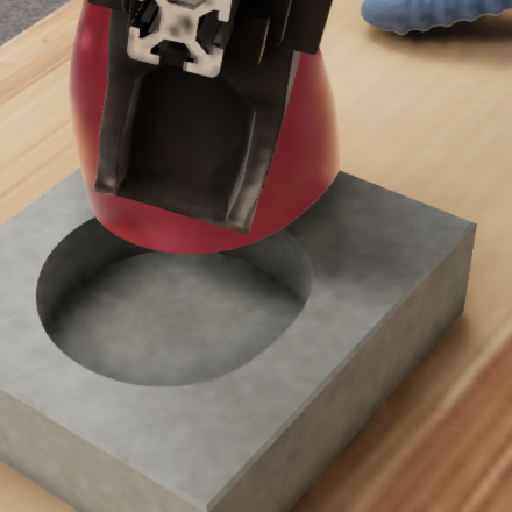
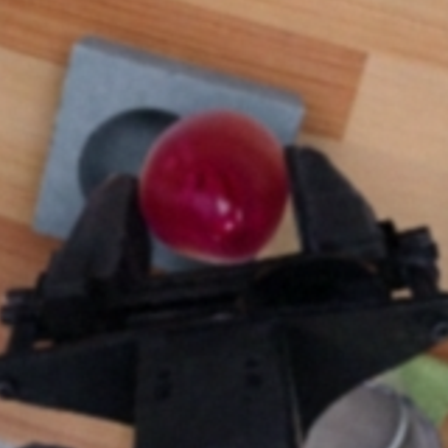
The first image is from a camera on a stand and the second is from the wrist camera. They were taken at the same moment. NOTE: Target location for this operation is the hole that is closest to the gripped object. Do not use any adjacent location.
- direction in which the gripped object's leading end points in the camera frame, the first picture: [0.15, 0.76, 0.63]

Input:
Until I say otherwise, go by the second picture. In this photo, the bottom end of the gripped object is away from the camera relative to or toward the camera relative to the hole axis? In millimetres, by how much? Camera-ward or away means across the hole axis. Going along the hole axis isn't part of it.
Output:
toward, 7 mm
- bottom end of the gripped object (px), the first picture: [212, 174]
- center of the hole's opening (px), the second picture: [147, 176]

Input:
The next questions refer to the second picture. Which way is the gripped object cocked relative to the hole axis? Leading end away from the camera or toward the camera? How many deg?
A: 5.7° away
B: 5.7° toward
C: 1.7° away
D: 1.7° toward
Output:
A

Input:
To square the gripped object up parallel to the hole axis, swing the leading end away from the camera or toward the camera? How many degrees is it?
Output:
toward, 5.7°
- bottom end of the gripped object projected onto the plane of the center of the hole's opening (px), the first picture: [213, 201]
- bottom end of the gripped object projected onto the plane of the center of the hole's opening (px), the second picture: [217, 172]
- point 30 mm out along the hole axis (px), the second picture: [131, 215]
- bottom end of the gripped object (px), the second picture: [216, 179]
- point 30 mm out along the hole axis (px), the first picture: [160, 119]
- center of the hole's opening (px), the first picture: [173, 283]

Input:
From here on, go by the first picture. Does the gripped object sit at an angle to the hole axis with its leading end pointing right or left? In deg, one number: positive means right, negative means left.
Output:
4.9

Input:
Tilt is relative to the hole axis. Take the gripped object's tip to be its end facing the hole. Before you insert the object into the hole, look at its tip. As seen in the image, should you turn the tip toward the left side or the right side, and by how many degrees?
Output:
The left side, 4.9 degrees
